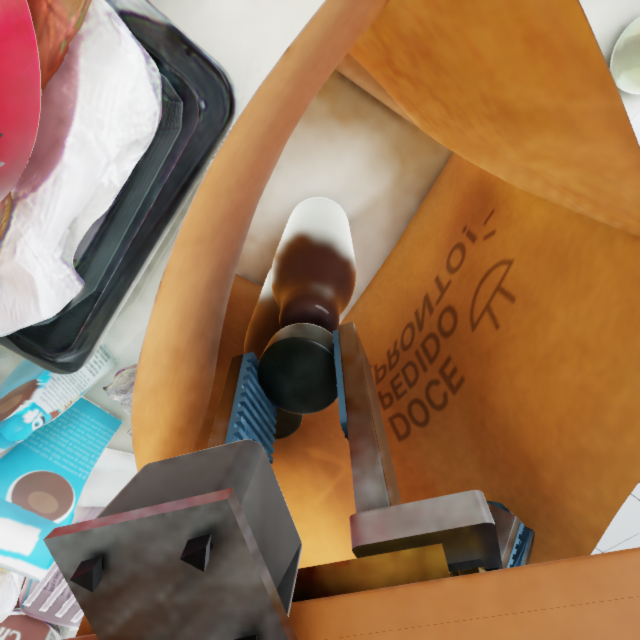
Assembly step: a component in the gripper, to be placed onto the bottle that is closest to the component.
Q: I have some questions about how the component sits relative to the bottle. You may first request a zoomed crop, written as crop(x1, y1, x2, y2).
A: crop(260, 260, 390, 390)
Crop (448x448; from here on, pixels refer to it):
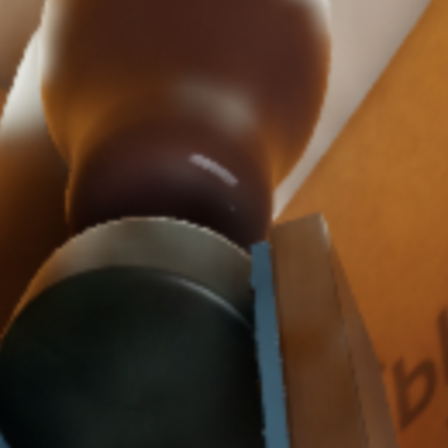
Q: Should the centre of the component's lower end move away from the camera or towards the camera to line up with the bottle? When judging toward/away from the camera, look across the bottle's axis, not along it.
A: Towards
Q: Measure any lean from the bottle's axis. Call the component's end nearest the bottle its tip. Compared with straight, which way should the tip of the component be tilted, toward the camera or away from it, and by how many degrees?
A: Toward the camera, 6°
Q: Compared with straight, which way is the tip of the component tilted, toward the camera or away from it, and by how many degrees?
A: Away from the camera, 6°
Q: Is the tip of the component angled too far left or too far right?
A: Too far right
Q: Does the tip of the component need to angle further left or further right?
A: Further left
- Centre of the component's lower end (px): [155, 343]
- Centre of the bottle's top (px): [167, 242]
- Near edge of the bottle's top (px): [174, 166]
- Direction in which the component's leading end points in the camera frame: [0.11, -0.36, 0.93]
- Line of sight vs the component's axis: 28°
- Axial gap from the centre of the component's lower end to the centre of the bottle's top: 17.8 mm
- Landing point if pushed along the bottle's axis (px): [163, 264]
